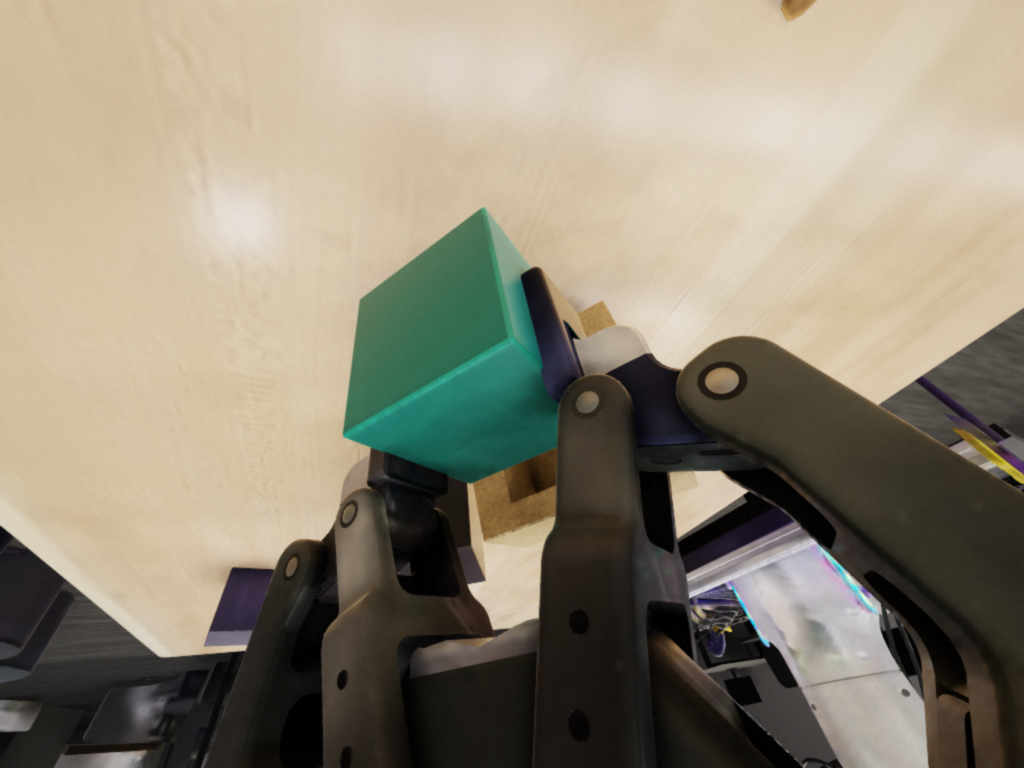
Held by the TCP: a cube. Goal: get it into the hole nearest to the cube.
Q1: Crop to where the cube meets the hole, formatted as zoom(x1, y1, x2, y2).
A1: zoom(340, 230, 680, 570)
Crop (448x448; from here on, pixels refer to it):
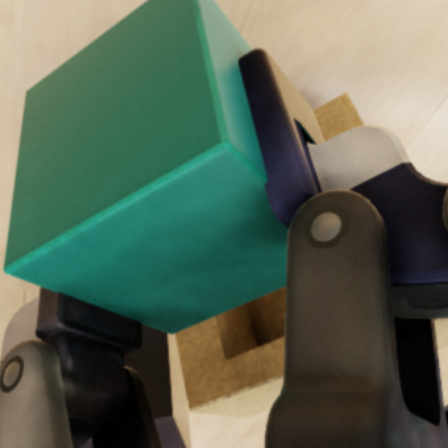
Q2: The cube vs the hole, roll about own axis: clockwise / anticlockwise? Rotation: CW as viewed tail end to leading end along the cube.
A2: Clockwise
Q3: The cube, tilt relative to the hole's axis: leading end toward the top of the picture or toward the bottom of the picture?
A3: Down
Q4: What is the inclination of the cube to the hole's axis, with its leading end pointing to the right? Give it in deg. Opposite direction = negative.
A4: 5
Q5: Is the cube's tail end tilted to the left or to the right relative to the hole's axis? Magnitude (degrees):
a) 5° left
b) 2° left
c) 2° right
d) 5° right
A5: a
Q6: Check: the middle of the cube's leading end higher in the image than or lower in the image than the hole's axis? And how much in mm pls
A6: 1 mm lower
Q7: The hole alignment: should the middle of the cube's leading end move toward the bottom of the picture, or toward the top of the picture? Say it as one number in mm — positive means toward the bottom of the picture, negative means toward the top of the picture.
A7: -1
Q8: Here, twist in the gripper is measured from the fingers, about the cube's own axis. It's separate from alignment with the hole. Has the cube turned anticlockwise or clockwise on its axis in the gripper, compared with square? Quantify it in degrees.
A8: 1° clockwise
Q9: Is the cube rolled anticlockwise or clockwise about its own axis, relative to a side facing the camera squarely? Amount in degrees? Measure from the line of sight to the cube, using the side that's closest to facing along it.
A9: 32° clockwise
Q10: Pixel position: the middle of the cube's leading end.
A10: [236, 215]
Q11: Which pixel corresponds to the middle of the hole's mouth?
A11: [275, 252]
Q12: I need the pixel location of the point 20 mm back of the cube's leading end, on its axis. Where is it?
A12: [186, 176]
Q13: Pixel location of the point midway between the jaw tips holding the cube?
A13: [176, 136]
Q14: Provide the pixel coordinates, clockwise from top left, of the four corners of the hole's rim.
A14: [191, 219], [321, 153], [385, 295], [225, 360]
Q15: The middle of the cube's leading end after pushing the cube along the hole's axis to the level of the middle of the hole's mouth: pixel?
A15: [281, 253]
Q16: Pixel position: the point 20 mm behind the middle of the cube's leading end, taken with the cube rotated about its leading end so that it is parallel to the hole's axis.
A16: [193, 179]
